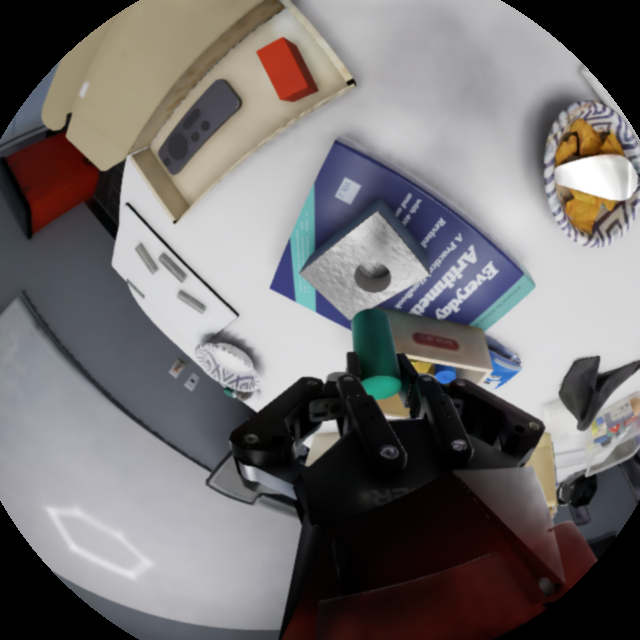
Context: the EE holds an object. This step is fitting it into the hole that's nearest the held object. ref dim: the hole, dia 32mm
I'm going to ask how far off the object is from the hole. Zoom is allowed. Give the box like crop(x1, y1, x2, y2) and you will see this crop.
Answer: crop(280, 230, 470, 420)
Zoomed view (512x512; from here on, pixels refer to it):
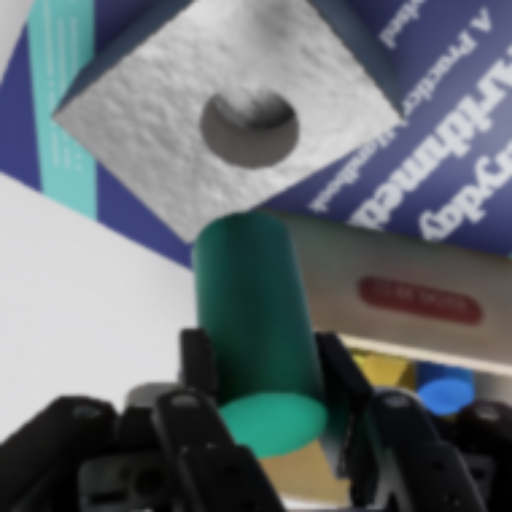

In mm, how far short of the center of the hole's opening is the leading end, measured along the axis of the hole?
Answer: 37 mm

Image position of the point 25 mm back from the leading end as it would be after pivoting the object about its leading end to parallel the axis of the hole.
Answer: (231, 312)

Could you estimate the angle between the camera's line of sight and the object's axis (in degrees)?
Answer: 44

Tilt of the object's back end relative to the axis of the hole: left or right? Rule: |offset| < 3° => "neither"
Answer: Right

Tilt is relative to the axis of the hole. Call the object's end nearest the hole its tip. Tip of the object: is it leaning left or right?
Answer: Left.

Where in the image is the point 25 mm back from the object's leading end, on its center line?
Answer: (252, 314)

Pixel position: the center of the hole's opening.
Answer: (249, 128)

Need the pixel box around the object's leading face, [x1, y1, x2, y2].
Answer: [192, 209, 293, 284]

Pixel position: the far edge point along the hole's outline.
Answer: (242, 168)

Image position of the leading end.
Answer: (243, 249)

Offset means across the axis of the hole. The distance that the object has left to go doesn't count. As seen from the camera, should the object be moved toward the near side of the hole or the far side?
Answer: near

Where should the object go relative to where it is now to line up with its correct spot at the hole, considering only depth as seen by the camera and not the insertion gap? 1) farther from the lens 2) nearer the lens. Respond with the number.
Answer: 2

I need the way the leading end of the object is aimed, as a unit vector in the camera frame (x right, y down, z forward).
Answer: [0.04, -0.68, 0.73]
